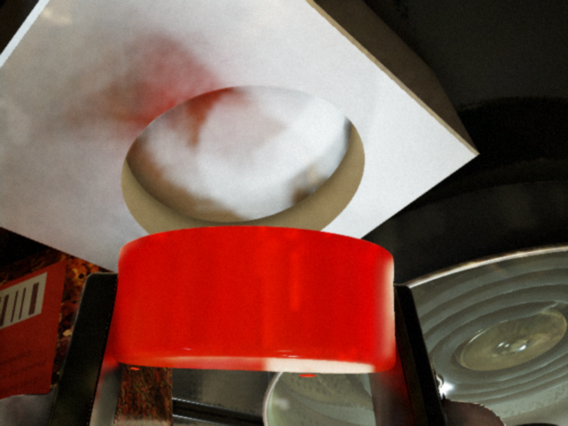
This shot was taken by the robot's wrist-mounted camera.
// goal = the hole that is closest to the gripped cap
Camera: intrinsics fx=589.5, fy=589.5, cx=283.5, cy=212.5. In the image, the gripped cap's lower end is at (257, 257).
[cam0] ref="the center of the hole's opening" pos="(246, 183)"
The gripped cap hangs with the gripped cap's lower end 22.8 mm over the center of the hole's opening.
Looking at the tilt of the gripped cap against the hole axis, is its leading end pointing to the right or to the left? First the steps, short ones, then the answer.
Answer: Leading end at (257, 257)
20 mm back along its center line: (253, 353)
If it were straight, that would be at (269, 339)
The difference has a component of 18.3 px to the left
At about 5.13 px/mm, that's 18.3 / 5.13 = 3.6 mm
Its tail end leans asin(3.6 / 20) = 10° that way, so its leading end points to the right
Final answer: right
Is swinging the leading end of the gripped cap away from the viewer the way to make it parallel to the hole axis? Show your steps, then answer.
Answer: If it were straight, the gripped cap would be seen about 51° from end-on
It's seen about 77° from end-on
Its tail end leans 77 - 51 = 26° away from the viewer, so its leading end points toward the viewer
Final answer: yes
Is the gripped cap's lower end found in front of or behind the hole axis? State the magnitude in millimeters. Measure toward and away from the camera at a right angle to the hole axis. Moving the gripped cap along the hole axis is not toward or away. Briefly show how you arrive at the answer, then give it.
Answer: Leading end at (257, 257), hole at (246, 183)
Gap along the axis ≈ 22.8 mm
Pushed straight in, it lands at (246, 183)
Its miss has a component of 0.3 px toward the viewer
Scale that way ≈ 3.02 px/mm
Offset = 0.3 / 3.02 = 0.1 mm
Final answer: 0.1 mm in front
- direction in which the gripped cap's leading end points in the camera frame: [0.02, -0.95, 0.30]
